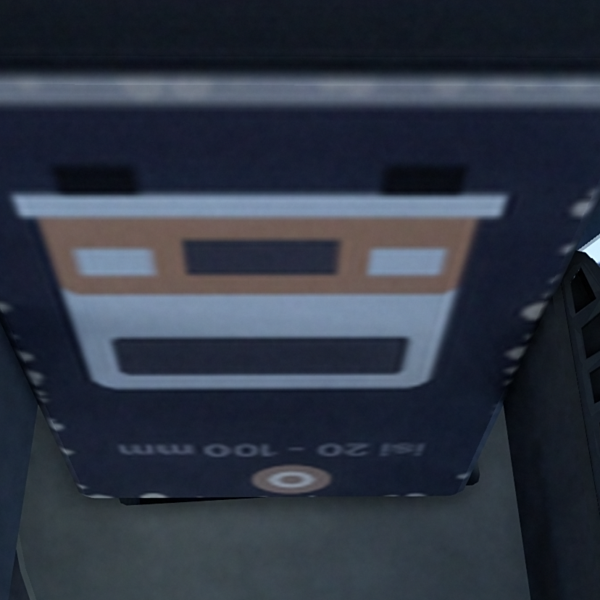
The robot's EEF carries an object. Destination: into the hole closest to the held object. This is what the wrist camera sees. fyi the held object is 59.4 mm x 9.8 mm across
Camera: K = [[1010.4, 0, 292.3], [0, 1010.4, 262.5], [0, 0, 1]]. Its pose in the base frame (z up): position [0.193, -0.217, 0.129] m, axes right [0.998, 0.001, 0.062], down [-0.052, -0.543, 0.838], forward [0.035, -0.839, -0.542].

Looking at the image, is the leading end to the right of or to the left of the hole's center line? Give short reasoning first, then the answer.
Leading end at (272, 469), hole at (298, 462)
Gap along the axis ≈ 12.8 mm
Pushed straight in, it lands at (273, 498)
Its miss has a component of 25.6 px left
Scale that way ≈ 5.91 px/mm
Offset = 25.6 / 5.91 = 4.3 mm
Answer: left
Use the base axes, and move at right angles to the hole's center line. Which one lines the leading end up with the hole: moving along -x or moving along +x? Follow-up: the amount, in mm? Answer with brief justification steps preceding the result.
Move right ≈ 4.3 mm, along [1.00, 0.00, 0.05]
Move to the far side ≈ 6.3 mm, along [0.05, 0.00, -1.00]
x: 4.3 × 1.0 + 6.3 × 0.05 = 4.6 mm
Answer: +x, 4.6 mm
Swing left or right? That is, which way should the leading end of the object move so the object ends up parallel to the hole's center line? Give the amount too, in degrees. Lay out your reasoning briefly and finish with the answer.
Leading end at (272, 469)
50 mm back along its center line: (272, 312)
If it were straight, that would be at (265, 308)
The difference has a component of 7.7 px right
At about 8.67 px/mm, that's 7.7 / 8.67 = 0.9 mm
Its tail end leans asin(0.9 / 50) = 1° that way, so its leading end points left
Answer: right, 1°
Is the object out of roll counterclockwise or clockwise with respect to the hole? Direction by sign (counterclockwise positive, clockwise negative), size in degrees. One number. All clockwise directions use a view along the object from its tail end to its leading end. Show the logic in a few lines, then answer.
Across its leading end, its midline runs from (84, 470) to (458, 468)
Matched to the hole, that would run from (83, 479) to (456, 460)
So it's rolled about 3° clockwise
Answer: -3
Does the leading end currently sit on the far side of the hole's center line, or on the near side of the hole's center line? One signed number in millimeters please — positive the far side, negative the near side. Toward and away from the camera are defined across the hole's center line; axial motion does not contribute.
-6.3
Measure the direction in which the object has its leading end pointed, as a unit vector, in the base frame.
[-0.02, -1.00, -0.01]
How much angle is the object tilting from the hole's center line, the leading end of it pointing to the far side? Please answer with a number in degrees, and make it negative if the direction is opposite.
1
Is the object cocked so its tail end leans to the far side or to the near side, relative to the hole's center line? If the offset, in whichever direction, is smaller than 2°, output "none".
none
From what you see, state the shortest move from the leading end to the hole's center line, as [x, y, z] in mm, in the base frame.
[4.6, 0.0, -6.0]
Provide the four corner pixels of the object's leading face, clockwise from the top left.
(87, 441), (454, 439), (461, 499), (81, 501)
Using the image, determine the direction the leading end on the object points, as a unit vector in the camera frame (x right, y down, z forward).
[-0.02, 0.54, 0.84]
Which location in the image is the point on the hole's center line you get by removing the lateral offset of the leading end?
(298, 432)
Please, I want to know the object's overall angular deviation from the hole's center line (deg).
1°
